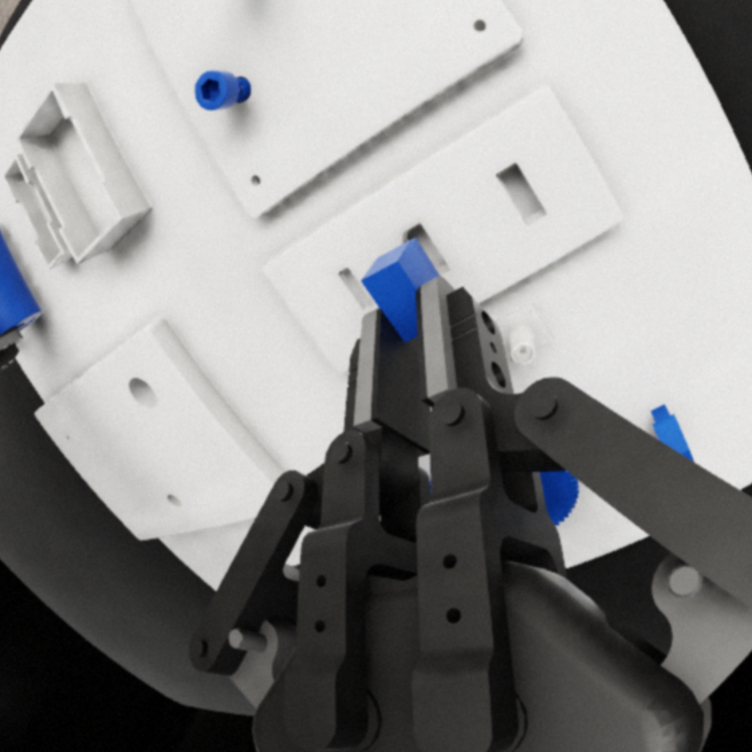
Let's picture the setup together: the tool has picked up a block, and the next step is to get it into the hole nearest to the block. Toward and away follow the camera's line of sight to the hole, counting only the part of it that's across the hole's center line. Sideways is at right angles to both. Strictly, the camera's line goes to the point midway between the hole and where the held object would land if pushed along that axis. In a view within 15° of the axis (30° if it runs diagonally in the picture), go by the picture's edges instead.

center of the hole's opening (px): [423, 254]
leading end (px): [419, 265]
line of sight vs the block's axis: 25 deg
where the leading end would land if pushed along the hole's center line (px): [423, 256]
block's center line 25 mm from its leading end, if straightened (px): [404, 296]
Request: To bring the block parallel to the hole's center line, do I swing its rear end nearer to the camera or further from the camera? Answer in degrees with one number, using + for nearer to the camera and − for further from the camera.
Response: 4
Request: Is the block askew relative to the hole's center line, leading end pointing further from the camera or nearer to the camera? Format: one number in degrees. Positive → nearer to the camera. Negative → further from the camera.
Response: 4
